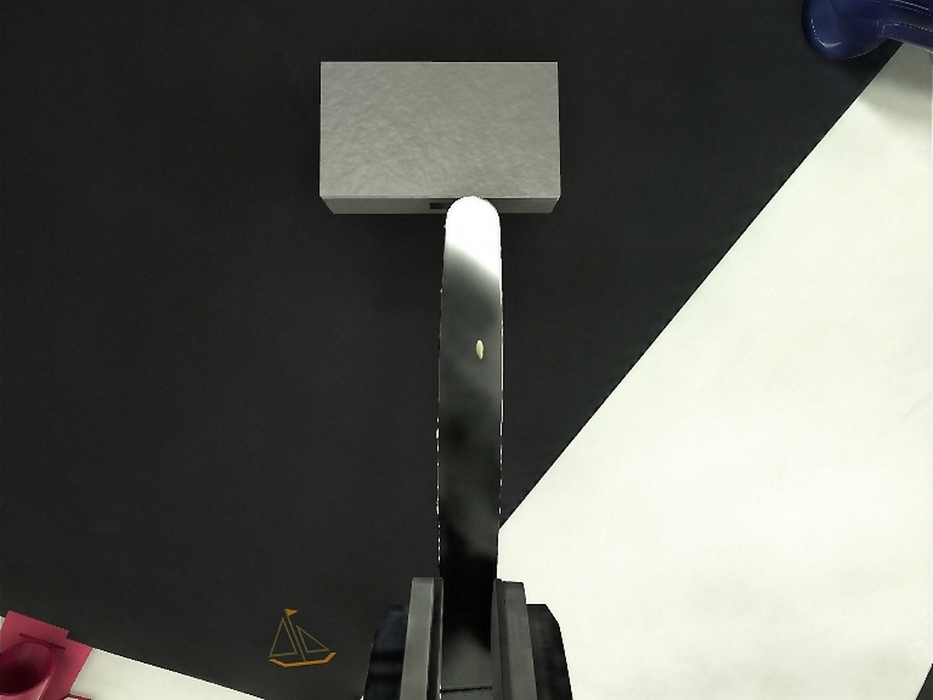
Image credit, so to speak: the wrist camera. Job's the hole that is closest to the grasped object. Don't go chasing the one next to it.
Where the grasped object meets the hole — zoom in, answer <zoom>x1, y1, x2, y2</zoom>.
<zoom>320, 130, 600, 410</zoom>
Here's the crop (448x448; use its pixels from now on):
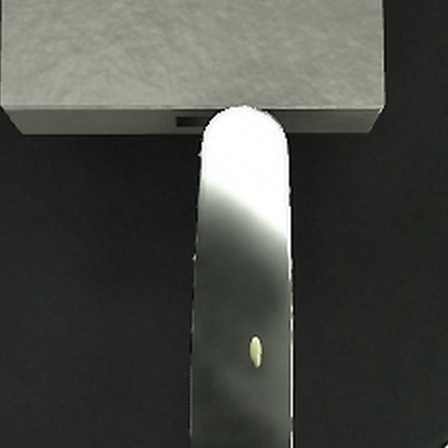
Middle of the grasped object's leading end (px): (243, 109)
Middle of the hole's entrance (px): (224, 121)
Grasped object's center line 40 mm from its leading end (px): (241, 390)
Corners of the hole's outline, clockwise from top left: (174, 116), (274, 116), (272, 126), (175, 127)
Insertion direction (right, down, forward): [-0.01, -1.00, 0.06]
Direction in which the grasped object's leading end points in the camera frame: [0.01, -1.00, -0.04]
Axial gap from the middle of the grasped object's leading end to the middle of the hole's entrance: 1.2 mm
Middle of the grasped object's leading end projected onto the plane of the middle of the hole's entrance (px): (243, 101)
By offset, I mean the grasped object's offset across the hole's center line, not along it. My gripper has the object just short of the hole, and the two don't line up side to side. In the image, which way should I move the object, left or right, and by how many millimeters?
Left, 2.9 mm
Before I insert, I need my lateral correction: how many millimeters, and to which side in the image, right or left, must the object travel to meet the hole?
2.9 mm, left
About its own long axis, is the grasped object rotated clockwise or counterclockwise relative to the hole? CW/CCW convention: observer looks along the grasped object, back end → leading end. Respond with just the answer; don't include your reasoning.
Clockwise
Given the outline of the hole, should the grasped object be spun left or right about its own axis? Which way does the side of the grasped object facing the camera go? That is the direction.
Left
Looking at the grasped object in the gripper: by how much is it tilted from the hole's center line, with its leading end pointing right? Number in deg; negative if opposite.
1
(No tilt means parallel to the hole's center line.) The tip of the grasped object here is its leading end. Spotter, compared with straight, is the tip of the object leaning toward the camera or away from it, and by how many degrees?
Toward the camera, 6°
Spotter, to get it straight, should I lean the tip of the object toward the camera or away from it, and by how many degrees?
Away from the camera, 6°
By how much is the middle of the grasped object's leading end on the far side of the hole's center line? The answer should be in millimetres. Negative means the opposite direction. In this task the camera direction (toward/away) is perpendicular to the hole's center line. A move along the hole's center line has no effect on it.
-7.9
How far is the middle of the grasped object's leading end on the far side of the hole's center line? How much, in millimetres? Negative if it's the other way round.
-7.9
